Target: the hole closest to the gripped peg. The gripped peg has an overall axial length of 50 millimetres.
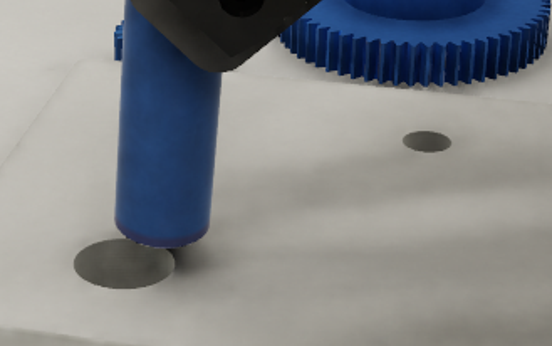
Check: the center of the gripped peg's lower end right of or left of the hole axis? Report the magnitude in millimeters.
Right, 6.4 mm
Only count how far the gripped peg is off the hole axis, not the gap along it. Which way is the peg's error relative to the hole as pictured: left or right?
Right
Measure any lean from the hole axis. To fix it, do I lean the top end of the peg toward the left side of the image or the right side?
Left side
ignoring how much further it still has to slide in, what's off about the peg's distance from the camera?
it's too far
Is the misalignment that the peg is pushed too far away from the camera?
Yes
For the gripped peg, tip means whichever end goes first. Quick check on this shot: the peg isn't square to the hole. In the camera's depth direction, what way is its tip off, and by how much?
Away from the camera, 6°
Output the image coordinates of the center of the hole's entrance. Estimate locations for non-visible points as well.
(124, 262)
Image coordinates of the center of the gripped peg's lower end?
(161, 222)
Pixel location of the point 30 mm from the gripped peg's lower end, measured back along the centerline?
(172, 66)
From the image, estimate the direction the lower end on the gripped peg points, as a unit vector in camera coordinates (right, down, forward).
[-0.02, 0.86, 0.52]
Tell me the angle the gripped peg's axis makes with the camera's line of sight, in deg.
56°
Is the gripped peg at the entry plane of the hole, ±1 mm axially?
No
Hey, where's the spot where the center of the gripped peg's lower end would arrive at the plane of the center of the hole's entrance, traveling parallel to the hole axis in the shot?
(161, 256)
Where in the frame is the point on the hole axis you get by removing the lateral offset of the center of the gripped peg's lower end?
(123, 228)
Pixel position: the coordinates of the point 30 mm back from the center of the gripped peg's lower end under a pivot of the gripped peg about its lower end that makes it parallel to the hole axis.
(162, 58)
